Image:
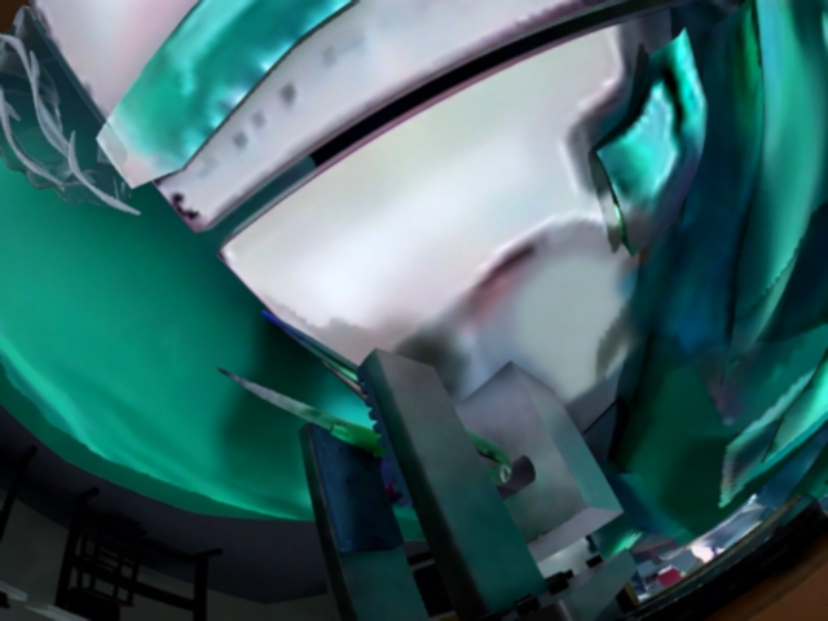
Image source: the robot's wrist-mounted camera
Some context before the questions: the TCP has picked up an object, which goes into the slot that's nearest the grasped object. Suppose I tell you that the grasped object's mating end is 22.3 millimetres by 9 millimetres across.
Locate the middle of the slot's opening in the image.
x=508, y=481
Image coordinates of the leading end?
x=503, y=474
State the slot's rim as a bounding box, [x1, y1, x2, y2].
[484, 456, 535, 505]
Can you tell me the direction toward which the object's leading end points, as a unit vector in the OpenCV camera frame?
[0.72, 0.52, 0.46]
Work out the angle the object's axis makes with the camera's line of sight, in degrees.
38.8°
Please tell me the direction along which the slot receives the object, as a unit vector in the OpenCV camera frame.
[0.72, 0.46, 0.52]
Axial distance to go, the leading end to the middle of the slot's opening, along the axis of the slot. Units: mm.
3 mm
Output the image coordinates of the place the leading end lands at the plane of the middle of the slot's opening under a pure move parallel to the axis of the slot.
x=507, y=475
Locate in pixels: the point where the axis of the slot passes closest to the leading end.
x=504, y=480
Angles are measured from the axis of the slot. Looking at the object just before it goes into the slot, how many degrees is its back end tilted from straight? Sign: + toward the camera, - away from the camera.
-2.6°
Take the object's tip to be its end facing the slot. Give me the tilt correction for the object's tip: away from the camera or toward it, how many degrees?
Away from the camera, 2.6°
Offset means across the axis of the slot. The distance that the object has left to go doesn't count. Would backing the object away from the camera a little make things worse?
Yes
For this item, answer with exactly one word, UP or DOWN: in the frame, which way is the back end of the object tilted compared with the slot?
UP
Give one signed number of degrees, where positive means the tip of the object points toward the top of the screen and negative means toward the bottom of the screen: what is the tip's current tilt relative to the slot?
-4.0
